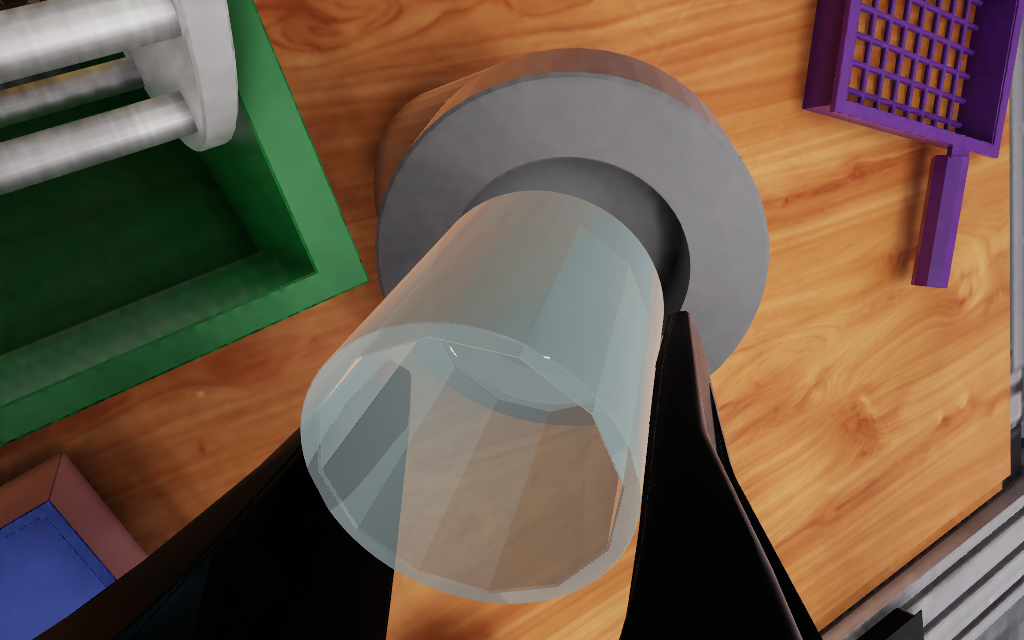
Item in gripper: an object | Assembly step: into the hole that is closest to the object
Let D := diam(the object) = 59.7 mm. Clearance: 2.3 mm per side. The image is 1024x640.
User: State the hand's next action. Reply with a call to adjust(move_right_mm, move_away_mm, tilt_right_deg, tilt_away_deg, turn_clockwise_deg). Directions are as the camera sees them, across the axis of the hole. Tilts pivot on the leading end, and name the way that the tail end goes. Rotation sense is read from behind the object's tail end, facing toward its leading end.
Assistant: adjust(5.3, -2.4, 9, 2, 0)
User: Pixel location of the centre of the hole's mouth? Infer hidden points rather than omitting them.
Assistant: [566, 275]
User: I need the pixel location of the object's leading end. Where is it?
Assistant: [542, 305]
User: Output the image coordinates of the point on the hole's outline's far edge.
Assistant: [555, 373]
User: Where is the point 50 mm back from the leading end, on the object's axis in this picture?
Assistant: [487, 423]
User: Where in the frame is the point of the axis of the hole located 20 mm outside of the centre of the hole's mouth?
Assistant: [563, 314]
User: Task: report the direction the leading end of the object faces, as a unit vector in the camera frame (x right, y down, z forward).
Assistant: [0.25, -0.46, 0.85]
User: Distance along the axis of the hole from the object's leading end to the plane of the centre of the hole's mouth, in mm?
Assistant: 12.8 mm
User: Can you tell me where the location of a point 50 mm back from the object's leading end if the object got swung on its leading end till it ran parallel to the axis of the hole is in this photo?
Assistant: [525, 437]
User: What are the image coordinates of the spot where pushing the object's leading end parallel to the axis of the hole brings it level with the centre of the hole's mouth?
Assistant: [545, 281]
